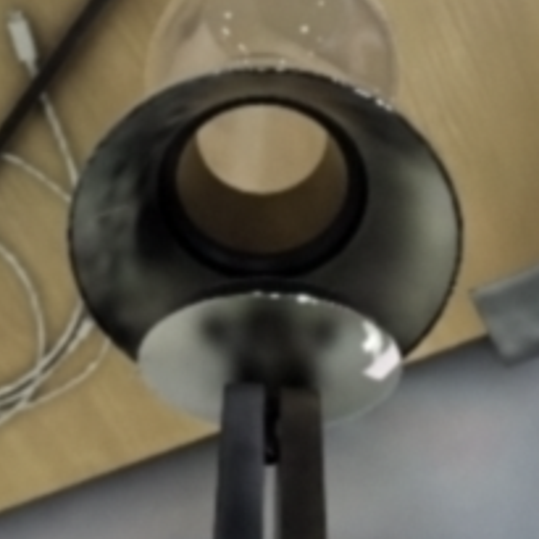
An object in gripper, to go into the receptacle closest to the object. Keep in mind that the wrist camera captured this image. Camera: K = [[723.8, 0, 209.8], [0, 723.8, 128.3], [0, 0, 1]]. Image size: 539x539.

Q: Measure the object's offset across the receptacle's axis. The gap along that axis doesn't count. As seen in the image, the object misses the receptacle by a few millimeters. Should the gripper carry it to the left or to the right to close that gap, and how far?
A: To the left, 1.3 mm

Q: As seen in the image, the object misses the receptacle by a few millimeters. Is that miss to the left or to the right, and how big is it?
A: To the right, 1.3 mm

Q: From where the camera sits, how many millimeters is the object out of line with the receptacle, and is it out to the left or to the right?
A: 1.3 mm, to the right

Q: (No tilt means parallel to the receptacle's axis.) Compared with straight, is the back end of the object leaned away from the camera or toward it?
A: Away from the camera

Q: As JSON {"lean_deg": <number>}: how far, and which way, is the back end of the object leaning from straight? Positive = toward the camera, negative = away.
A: {"lean_deg": -19}

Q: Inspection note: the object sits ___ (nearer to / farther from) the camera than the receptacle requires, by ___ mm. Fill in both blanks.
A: Farther from, 13.4 mm
